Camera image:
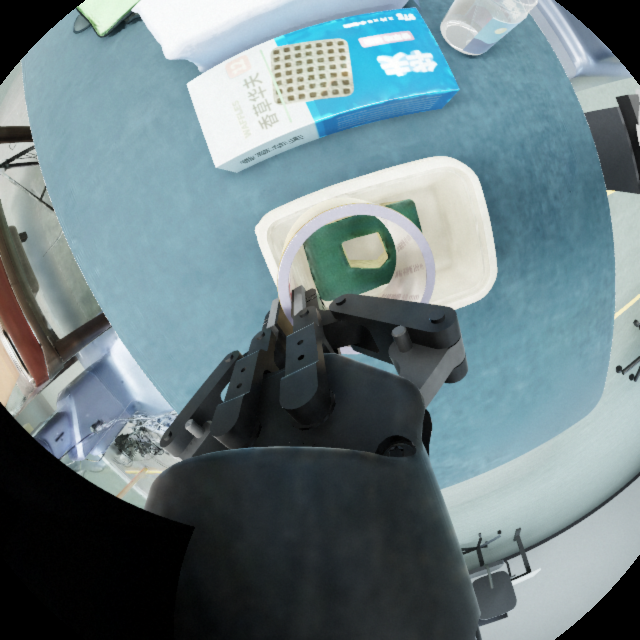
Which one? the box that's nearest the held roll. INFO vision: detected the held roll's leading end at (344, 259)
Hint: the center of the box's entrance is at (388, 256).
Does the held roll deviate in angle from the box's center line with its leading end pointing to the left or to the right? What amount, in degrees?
7.9° left

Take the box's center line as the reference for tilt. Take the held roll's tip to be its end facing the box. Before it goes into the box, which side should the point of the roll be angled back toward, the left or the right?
It should be angled back toward the right.

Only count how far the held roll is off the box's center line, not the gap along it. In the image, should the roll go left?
No

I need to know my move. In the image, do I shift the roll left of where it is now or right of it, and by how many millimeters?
Right of it, 34.0 mm

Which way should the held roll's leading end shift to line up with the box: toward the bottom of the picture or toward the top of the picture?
up

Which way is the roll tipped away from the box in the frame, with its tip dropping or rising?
rising

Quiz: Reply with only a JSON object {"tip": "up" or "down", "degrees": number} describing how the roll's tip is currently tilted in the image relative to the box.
{"tip": "up", "degrees": 3.9}

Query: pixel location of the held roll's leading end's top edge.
(346, 197)

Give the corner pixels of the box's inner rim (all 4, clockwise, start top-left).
(260, 226), (465, 161), (492, 290), (312, 346)

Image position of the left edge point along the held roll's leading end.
(281, 261)

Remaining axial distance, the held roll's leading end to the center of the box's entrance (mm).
Unclear from nearly end-on: roughly 2 to 25 mm. A look from the side would settle it.

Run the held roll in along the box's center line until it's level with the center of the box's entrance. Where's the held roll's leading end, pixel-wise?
(344, 256)

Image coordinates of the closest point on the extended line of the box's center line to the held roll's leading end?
(391, 259)

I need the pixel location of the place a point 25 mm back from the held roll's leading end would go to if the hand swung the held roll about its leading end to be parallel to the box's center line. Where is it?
(345, 267)
